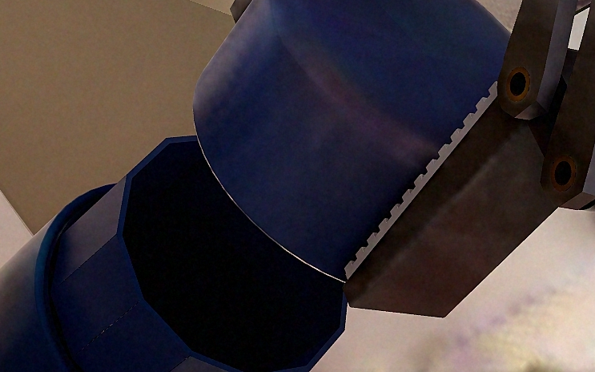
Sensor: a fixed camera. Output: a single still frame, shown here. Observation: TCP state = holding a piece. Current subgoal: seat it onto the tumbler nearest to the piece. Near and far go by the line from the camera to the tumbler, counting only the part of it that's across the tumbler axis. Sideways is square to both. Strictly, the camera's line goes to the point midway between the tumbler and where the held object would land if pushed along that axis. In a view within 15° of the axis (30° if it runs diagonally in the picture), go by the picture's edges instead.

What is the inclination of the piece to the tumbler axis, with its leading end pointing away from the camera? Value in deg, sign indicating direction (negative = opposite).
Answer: -11
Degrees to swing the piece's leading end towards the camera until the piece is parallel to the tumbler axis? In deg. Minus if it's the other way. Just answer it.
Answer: -11
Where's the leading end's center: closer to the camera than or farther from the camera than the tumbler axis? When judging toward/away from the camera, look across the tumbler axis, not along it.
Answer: closer
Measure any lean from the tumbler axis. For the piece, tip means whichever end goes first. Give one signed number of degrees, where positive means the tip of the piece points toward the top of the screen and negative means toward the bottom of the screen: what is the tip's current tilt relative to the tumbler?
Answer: -11
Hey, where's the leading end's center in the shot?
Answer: (334, 168)
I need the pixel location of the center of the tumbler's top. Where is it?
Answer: (237, 253)
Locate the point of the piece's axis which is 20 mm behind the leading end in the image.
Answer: (386, 101)
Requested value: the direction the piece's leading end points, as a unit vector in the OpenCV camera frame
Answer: [-0.49, 0.67, 0.56]
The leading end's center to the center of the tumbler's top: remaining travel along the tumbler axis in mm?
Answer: 43.1 mm
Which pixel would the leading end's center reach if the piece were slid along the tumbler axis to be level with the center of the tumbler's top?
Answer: (225, 257)
